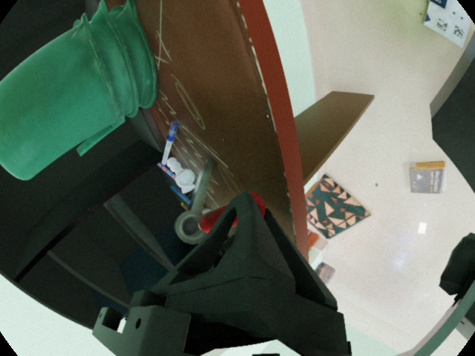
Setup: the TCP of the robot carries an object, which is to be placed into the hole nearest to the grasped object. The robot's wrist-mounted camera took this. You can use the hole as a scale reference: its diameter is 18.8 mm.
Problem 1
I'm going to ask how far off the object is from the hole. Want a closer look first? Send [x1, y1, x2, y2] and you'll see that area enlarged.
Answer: [140, 160, 240, 260]
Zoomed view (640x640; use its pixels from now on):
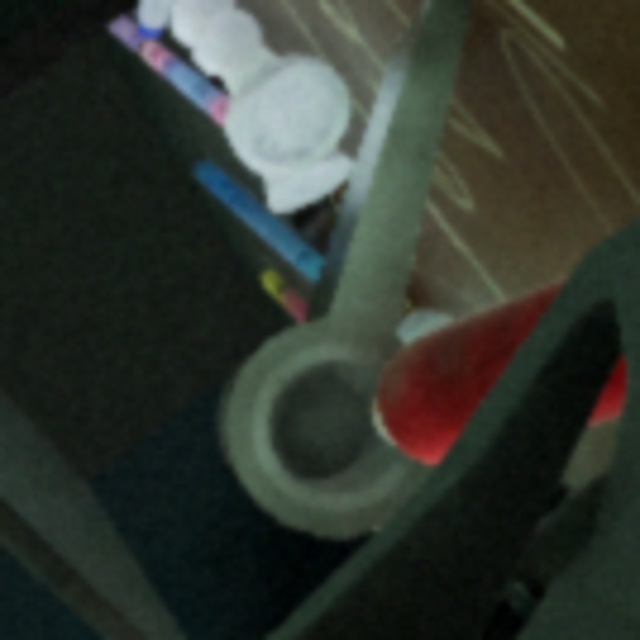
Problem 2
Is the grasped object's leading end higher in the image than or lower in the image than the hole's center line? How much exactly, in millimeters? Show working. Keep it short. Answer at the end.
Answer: Leading end at (398, 414), hole at (336, 427)
Gap along the axis ≈ 4.8 mm
Pushed straight in, it lands at (392, 414)
Its miss has a component of 14.8 px toward the top of the picture
Scale that way ≈ 7.1 px/mm
Offset = 14.8 / 7.1 = 2.1 mm
Final answer: higher, 2.1 mm
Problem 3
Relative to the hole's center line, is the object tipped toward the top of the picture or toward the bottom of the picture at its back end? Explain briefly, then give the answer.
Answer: Leading end at (398, 414)
10 mm back along its center line: (439, 400)
If it were straight, that would be at (410, 415)
The difference has a component of 15.5 px toward the top of the picture
At about 7.65 px/mm, that's 15.5 / 7.65 = 2.0 mm
Its back end leans asin(2.0 / 10) = 12° that way, so its leading end points toward the bottom of the picture
Final answer: up
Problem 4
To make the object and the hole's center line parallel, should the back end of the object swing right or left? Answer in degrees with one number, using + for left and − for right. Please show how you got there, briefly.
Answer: Leading end at (398, 414)
10 mm back along its center line: (439, 400)
If it were straight, that would be at (410, 415)
The difference has a component of 30.4 px right
At about 7.62 px/mm, that's 30.4 / 7.62 = 4.0 mm
Its back end leans asin(4.0 / 10) = 24° that way, so its leading end points left
Final answer: +24
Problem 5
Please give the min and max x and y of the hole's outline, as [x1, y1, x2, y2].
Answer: [269, 360, 403, 494]
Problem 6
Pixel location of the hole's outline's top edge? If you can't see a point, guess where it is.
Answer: (338, 360)
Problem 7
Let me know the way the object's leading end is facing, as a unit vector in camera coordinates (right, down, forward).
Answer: [-0.68, 0.37, 0.64]
